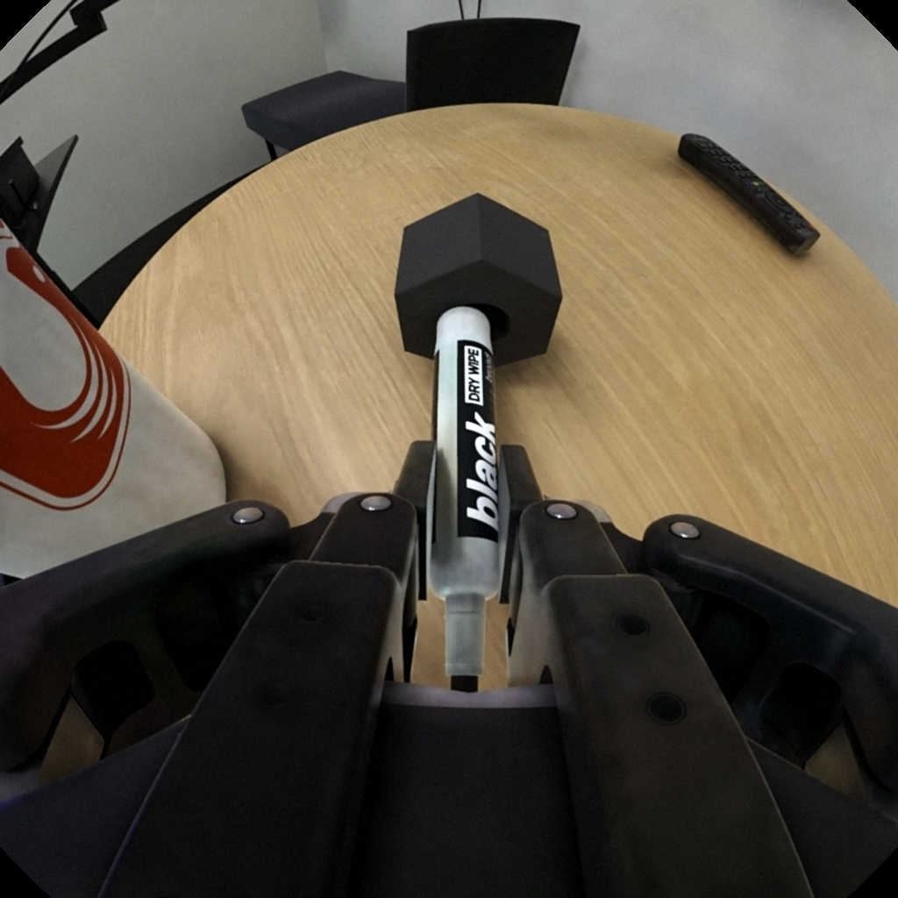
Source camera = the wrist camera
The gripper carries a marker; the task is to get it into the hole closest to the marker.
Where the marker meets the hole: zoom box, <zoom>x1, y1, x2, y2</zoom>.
<zoom>270, 230, 570, 530</zoom>
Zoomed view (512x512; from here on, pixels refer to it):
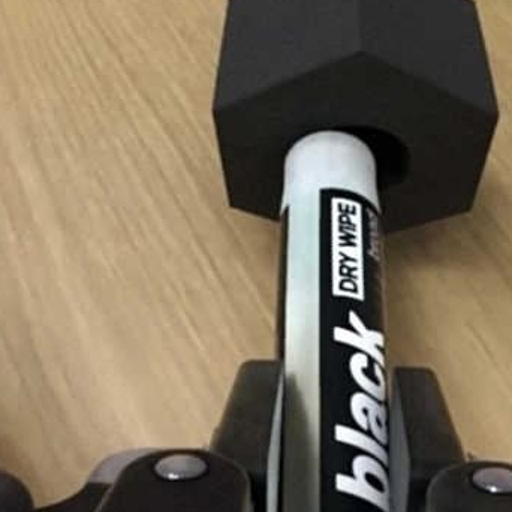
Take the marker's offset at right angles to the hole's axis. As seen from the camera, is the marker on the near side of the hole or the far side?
near
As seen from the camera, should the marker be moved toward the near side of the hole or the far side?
far
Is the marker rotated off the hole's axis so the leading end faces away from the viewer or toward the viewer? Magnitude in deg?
12 degrees away
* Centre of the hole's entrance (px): [353, 163]
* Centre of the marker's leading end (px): [330, 165]
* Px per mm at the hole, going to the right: 4.7
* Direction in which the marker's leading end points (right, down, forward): [0.02, -0.82, 0.57]
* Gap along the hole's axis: 2.0 mm
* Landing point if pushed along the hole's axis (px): [330, 158]
